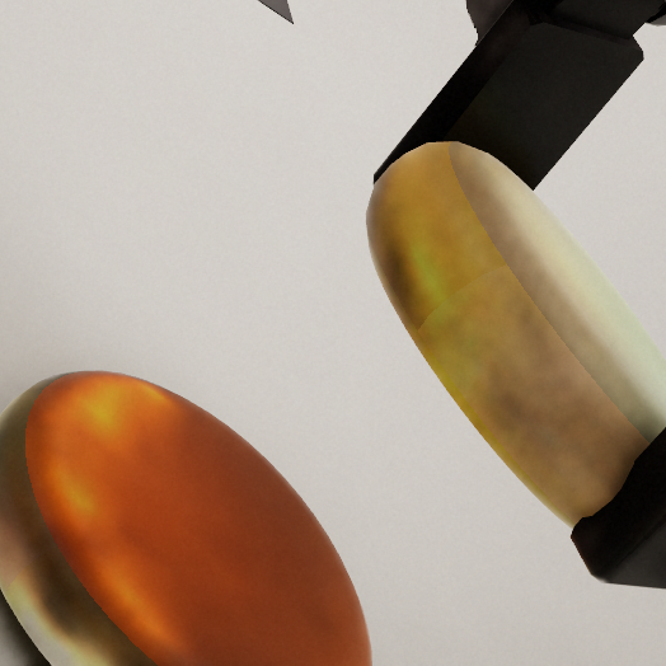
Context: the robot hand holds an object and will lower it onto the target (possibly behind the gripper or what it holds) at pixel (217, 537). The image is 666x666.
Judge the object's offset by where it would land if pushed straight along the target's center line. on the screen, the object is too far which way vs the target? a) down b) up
a
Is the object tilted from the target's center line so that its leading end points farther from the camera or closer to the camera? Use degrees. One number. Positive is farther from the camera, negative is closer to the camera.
-10
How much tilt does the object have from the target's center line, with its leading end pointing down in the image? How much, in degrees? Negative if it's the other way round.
-7
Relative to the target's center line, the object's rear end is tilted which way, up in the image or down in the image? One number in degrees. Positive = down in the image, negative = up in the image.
+7
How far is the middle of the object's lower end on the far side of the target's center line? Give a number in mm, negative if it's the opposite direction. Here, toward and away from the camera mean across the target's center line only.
+14.0
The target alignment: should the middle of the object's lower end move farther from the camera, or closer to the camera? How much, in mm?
Closer, 14.0 mm
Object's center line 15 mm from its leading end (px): [572, 317]
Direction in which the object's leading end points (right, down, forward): [-0.76, 0.60, 0.25]
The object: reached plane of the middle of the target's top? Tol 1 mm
No
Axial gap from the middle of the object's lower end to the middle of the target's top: 38.0 mm
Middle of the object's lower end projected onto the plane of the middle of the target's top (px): [299, 556]
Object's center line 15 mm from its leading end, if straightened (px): [560, 310]
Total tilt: 12°
